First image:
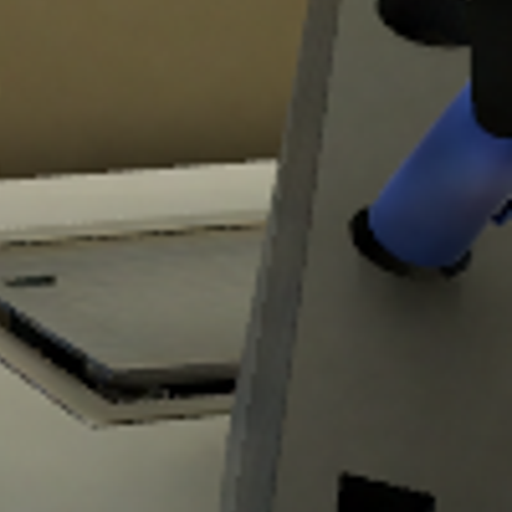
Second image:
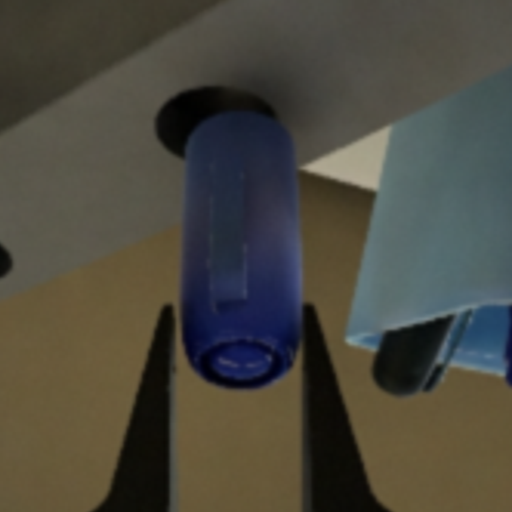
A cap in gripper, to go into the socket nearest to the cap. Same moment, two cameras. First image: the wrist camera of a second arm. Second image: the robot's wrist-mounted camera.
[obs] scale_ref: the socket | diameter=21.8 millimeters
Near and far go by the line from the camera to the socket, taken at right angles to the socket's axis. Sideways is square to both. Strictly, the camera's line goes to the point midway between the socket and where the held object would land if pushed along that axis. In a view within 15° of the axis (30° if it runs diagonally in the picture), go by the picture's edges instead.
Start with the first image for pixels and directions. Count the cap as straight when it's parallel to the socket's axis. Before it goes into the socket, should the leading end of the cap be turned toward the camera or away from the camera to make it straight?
toward
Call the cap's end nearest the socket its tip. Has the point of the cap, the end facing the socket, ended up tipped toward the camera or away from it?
Away from it
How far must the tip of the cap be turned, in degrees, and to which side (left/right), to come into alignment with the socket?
8.5 degrees, right
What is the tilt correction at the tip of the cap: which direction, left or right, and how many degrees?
Right, 8.5°
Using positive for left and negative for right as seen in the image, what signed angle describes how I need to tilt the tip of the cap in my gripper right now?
-8.5°
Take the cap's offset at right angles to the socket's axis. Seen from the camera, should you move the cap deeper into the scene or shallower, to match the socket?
Deeper
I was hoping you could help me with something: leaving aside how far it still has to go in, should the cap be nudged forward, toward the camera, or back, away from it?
back
